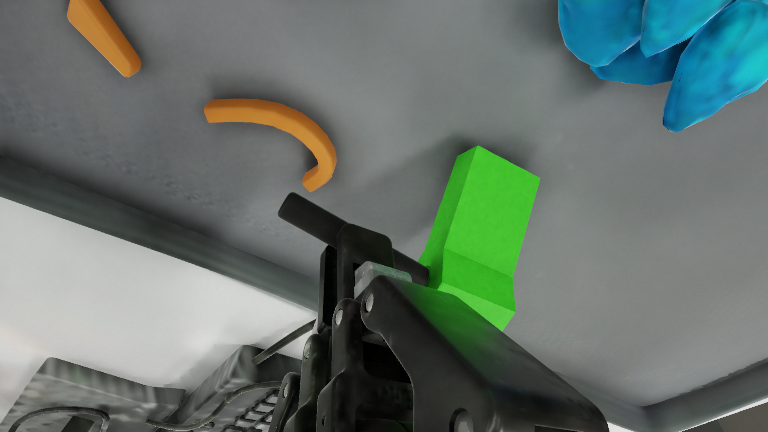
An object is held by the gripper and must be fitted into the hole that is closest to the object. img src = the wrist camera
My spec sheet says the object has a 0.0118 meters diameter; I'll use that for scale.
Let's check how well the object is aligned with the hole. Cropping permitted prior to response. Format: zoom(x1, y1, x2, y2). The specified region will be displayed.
zoom(370, 220, 470, 320)
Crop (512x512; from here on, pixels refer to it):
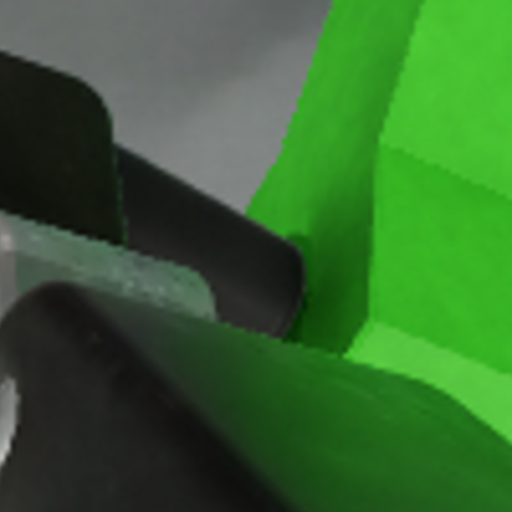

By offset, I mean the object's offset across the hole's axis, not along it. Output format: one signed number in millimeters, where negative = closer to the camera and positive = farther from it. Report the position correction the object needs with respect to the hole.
6.5

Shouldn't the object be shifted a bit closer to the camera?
No
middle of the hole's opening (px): (272, 306)
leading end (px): (275, 313)
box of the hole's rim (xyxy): [232, 232, 315, 382]
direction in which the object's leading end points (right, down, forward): [0.85, 0.49, 0.20]
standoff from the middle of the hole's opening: 2.3 mm
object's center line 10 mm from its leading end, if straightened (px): (172, 271)
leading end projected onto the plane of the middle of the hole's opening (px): (298, 322)
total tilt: 7°
